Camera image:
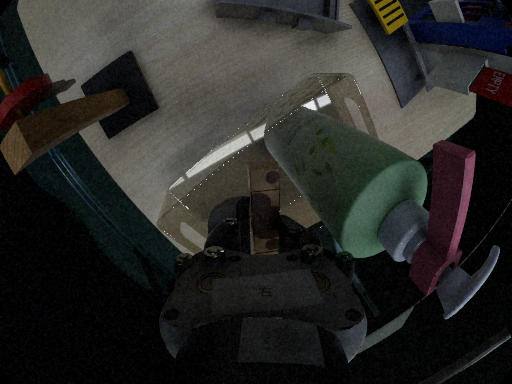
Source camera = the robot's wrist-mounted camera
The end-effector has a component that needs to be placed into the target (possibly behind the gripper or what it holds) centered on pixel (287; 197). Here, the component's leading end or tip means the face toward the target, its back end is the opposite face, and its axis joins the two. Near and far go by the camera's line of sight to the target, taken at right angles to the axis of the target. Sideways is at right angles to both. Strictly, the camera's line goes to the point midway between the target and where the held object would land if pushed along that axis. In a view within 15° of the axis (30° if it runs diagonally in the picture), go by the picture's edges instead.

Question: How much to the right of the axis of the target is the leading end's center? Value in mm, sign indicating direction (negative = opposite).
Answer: -28.0
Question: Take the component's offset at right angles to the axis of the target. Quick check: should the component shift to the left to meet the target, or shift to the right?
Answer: It should shift to the right.
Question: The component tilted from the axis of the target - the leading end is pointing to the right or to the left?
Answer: right
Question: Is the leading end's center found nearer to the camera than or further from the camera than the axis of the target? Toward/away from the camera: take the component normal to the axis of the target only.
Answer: nearer
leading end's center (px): (262, 212)
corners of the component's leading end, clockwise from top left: (246, 161), (275, 159), (274, 249), (252, 252)
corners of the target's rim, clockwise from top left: (155, 224), (350, 73), (387, 174), (239, 280)
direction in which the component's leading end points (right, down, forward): [-0.15, -0.50, 0.86]
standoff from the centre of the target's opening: 40.0 mm
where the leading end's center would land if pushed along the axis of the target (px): (253, 189)
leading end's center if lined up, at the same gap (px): (301, 219)
